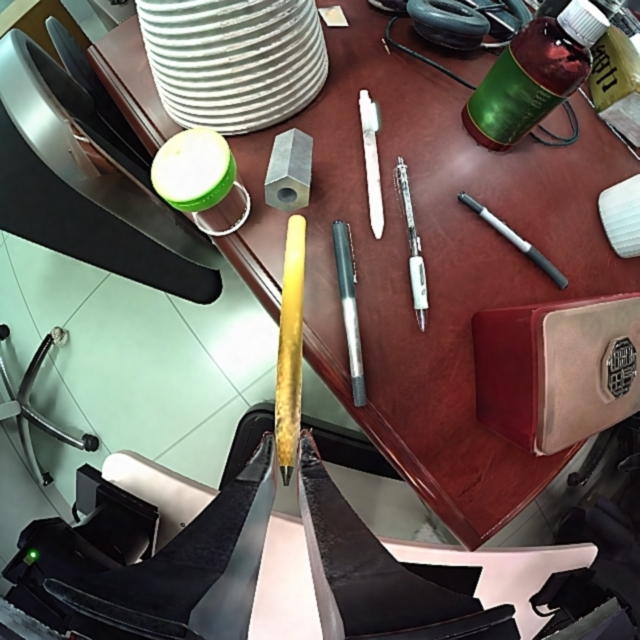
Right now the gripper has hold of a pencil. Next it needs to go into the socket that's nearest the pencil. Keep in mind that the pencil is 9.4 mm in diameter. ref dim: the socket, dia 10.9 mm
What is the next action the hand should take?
Swing the pencil's rear end 9° farther from the camera, pivoting on its leading end. Move the pencil 7.0 mm left and 14.1 mm closer to the camera. Then slide it straight in.
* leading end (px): (297, 221)
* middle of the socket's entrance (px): (287, 195)
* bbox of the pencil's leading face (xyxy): [288, 215, 305, 228]
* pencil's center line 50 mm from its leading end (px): (293, 288)
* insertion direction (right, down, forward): [0.02, -0.89, 0.46]
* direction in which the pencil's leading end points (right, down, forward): [-0.01, -0.81, 0.58]
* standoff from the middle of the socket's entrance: 5.5 mm
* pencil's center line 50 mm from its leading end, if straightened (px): (291, 298)
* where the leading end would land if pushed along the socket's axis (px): (297, 215)
